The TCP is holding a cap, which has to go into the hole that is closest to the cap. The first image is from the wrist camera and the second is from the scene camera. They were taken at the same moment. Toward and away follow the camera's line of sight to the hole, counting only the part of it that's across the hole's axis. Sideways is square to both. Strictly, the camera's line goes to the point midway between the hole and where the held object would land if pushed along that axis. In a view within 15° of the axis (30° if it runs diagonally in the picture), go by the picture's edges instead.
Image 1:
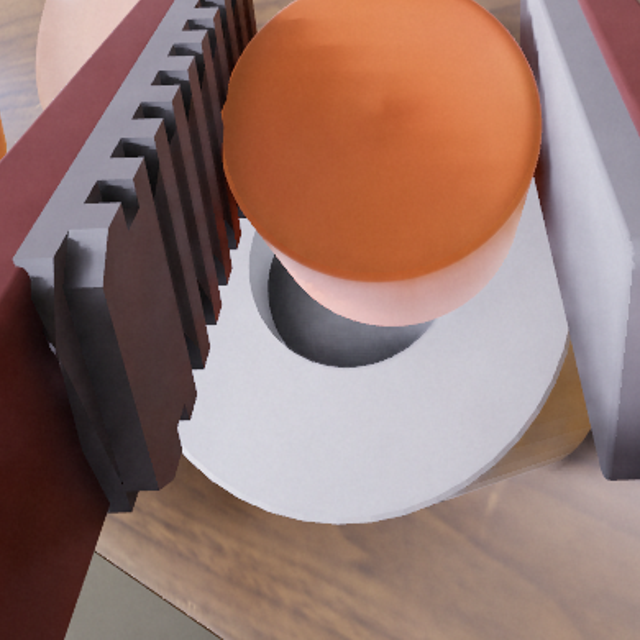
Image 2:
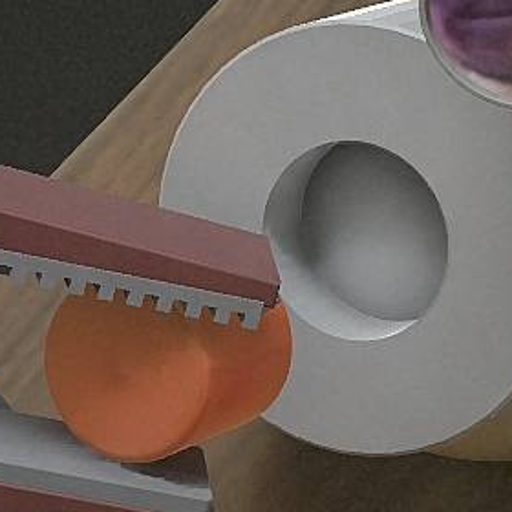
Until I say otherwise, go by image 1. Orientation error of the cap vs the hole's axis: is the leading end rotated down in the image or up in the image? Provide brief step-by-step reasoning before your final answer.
Leading end at (394, 192)
20 mm back along its center line: (382, 128)
If it were straight, that would be at (380, 117)
The difference has a component of 11.3 px down in the image
At about 10.65 px/mm, that's 11.3 / 10.65 = 1.1 mm
Its back end leans asin(1.1 / 20) = 3° that way, so its leading end points up in the image
Answer: up
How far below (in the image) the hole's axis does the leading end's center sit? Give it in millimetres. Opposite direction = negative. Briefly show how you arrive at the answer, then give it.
Leading end at (394, 192), hole at (351, 255)
Gap along the axis ≈ 38.9 mm
Pushed straight in, it lands at (409, 277)
Its miss has a component of 22.1 px down in the image
Scale that way ≈ 6.72 px/mm
Offset = 22.1 / 6.72 = 3.3 mm
Answer: 3.3
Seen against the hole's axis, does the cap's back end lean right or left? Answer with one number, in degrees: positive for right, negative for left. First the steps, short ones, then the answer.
Leading end at (394, 192)
20 mm back along its center line: (382, 128)
If it were straight, that would be at (380, 117)
The difference has a component of 2.1 px right
At about 11.48 px/mm, that's 2.1 / 11.48 = 0.2 mm
Its back end leans asin(0.2 / 20) = 1° that way, so its leading end points left
Answer: 1
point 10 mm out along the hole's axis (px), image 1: (344, 237)
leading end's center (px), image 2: (209, 336)
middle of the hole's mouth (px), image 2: (354, 241)
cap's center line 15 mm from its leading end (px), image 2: (157, 356)
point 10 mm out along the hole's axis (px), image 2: (327, 252)
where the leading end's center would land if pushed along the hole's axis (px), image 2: (319, 285)
